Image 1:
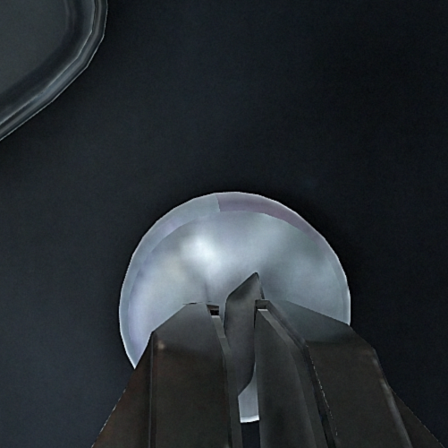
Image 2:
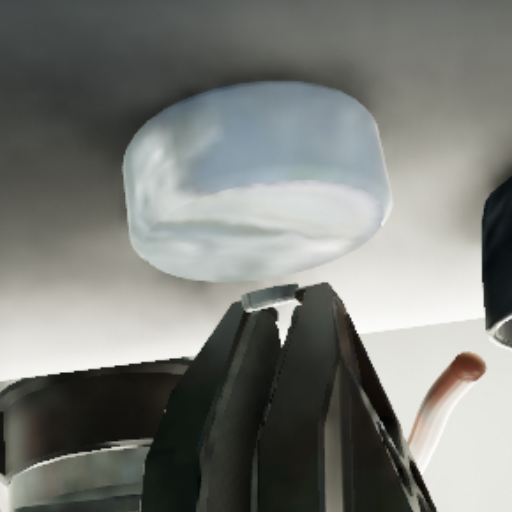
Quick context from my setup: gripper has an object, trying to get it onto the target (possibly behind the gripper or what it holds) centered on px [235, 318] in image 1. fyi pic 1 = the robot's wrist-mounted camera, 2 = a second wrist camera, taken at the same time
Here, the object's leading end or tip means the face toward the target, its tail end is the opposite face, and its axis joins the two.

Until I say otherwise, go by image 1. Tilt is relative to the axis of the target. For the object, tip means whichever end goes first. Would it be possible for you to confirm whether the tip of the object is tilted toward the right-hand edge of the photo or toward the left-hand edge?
It is tilted toward the left-hand edge.
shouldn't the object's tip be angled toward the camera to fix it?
yes
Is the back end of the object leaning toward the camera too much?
Yes
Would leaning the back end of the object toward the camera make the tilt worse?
Yes
